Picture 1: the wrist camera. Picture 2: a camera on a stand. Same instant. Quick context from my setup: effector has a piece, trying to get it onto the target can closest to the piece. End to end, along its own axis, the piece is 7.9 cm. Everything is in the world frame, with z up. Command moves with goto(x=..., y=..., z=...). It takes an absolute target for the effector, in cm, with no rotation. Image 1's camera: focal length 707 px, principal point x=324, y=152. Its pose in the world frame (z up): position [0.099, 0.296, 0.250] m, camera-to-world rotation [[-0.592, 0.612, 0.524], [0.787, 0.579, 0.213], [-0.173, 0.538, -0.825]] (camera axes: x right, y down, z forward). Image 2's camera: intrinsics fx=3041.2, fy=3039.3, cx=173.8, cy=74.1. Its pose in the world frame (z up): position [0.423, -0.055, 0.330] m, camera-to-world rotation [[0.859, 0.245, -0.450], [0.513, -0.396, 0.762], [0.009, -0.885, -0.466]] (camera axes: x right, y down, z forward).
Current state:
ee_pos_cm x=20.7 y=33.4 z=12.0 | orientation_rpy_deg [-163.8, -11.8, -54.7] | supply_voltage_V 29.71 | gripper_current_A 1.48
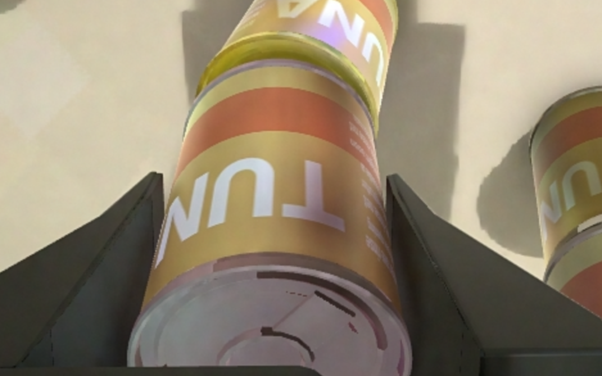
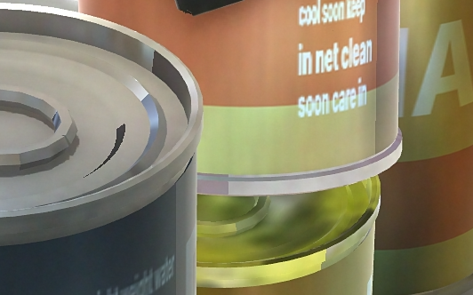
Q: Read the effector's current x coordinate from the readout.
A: 20.7 cm
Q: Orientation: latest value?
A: [-163.8, -11.8, -54.7]
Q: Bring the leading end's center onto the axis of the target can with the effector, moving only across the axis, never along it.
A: goto(x=20.4, y=33.2, z=12.0)
